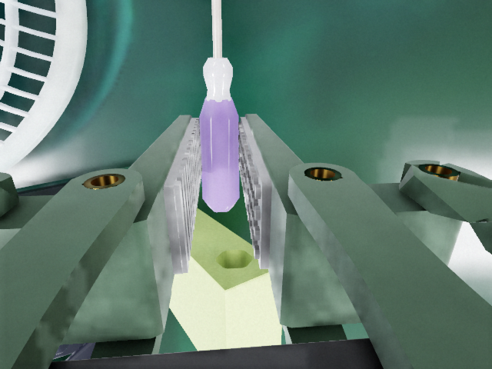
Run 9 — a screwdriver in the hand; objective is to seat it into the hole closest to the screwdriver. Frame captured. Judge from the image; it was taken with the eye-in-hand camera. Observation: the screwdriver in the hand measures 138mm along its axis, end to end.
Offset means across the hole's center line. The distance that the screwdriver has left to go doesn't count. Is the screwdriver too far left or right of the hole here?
left
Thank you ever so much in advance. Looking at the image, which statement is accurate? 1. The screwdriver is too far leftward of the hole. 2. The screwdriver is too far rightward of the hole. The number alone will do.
1
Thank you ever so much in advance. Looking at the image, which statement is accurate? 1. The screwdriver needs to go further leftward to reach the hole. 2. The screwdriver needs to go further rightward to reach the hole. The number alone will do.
2
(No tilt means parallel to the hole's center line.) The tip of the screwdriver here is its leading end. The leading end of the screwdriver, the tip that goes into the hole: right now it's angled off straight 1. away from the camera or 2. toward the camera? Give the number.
1
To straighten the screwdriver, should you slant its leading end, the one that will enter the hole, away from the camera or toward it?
toward
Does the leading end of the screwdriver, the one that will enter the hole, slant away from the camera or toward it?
away
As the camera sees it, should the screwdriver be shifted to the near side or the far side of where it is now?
the near side
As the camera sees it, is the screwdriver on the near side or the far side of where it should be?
the far side
